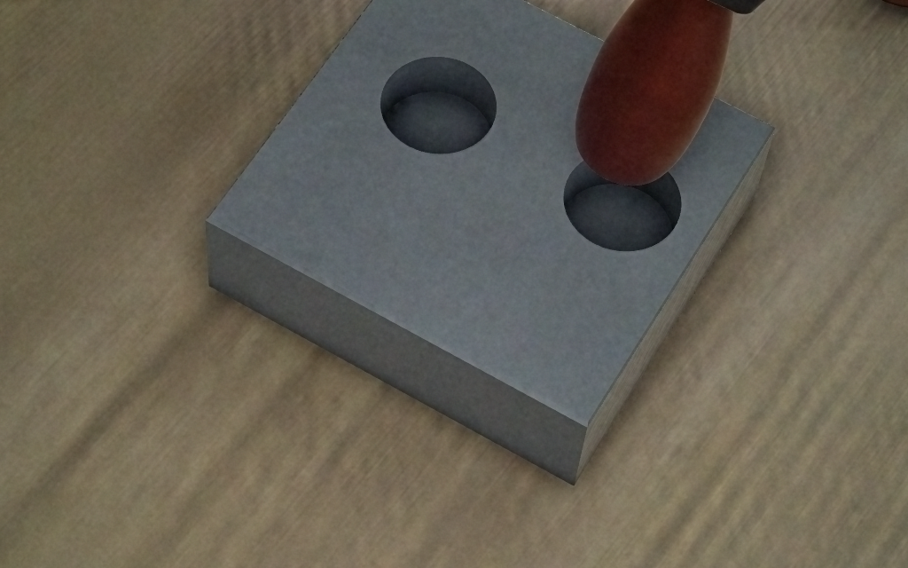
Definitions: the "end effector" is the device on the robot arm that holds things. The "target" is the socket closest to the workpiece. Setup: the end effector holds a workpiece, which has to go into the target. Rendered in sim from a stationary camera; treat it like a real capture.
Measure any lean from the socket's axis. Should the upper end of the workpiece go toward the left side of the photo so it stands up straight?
Yes

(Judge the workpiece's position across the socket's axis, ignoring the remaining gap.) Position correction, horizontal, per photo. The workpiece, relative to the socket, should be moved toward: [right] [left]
Right

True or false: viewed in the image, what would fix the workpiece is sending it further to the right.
True
